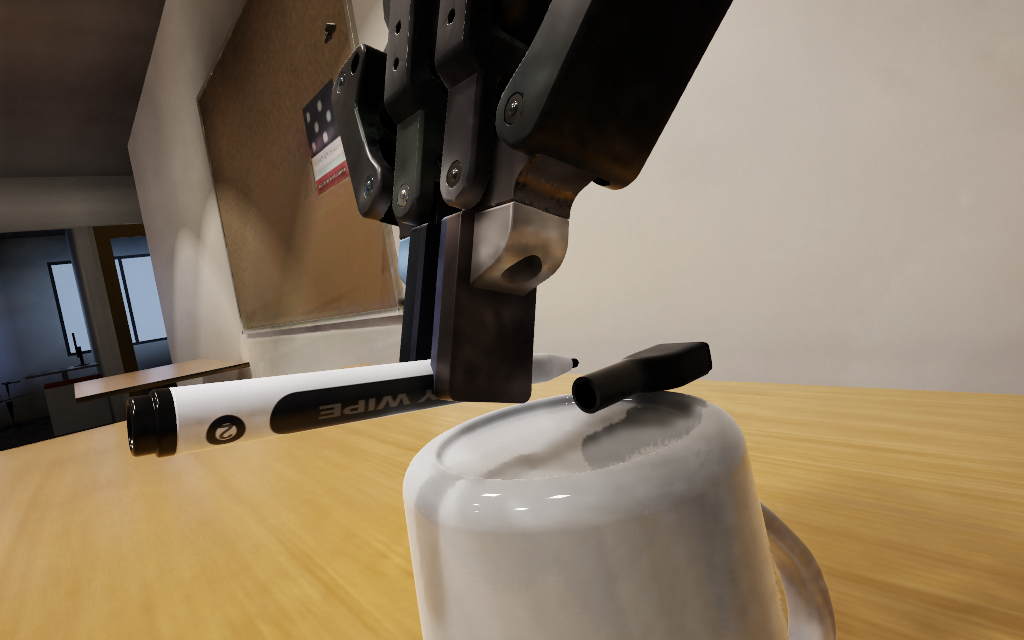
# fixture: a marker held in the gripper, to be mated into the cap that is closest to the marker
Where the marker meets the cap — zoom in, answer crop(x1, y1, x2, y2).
crop(480, 290, 640, 450)
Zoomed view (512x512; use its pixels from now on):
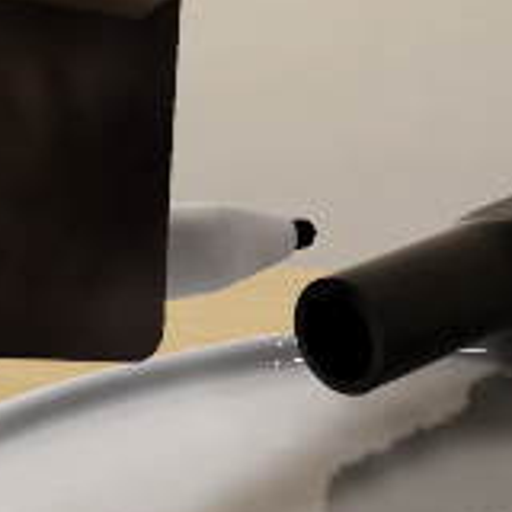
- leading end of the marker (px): (317, 231)
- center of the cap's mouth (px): (337, 337)
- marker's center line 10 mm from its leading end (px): (225, 244)
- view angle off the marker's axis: 44.7°
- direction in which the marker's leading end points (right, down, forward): [0.78, -0.05, 0.63]
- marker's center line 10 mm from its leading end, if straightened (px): (229, 262)
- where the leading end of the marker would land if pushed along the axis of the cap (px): (317, 231)

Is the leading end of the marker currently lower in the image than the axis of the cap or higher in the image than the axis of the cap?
higher

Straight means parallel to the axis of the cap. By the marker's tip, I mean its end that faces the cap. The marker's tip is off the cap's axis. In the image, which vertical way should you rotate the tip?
Up
